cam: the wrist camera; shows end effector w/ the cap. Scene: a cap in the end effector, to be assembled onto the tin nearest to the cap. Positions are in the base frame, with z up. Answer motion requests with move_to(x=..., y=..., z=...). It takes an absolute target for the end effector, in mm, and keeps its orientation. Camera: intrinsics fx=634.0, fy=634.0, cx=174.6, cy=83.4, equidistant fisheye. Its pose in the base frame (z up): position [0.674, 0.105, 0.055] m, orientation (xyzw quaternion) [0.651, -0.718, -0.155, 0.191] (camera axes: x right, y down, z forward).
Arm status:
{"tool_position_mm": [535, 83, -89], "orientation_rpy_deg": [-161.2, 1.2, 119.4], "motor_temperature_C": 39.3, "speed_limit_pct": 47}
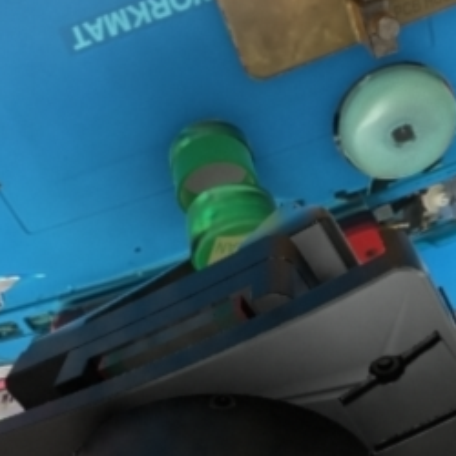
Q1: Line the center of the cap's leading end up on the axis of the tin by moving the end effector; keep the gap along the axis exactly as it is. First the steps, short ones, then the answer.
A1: Now at [535, 83, -89]
Move by [8, 4, 0]
x: 535 + 8 = 543
y: 83 + 4 = 87
z: -89 + 0 = -89
Final answer: move_to(x=543, y=87, z=-89)

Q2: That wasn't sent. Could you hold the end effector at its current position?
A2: move_to(x=535, y=83, z=-89)
